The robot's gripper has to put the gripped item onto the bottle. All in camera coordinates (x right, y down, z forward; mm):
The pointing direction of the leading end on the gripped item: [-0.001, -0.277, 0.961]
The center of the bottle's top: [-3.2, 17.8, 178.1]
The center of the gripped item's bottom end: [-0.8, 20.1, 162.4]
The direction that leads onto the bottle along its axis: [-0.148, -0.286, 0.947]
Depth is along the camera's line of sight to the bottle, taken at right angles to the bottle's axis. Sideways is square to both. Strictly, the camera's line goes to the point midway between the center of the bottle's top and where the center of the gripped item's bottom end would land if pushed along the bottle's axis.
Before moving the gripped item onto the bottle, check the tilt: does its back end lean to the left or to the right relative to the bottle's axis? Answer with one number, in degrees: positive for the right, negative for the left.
-8

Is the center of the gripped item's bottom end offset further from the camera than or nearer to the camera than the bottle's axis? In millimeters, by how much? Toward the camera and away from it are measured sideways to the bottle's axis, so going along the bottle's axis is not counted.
2.2 mm nearer

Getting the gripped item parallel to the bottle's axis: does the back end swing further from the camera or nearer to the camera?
Further

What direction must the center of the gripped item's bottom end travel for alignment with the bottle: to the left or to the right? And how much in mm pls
0.7 mm left
